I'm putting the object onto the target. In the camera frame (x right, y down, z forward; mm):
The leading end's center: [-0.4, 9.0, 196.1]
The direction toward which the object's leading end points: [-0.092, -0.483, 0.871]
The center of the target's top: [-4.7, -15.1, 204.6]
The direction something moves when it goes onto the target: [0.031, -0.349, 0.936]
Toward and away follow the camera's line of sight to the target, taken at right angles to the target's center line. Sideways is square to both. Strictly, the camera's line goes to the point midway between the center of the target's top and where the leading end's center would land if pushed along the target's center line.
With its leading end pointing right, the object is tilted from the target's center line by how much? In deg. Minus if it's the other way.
-8
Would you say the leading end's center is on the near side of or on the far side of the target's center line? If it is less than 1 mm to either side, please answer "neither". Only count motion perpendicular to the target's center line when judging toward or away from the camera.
far side
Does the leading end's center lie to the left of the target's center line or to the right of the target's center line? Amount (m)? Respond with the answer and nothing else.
right, 0.0072 m
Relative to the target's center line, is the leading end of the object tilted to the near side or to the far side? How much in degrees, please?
near side, 8°
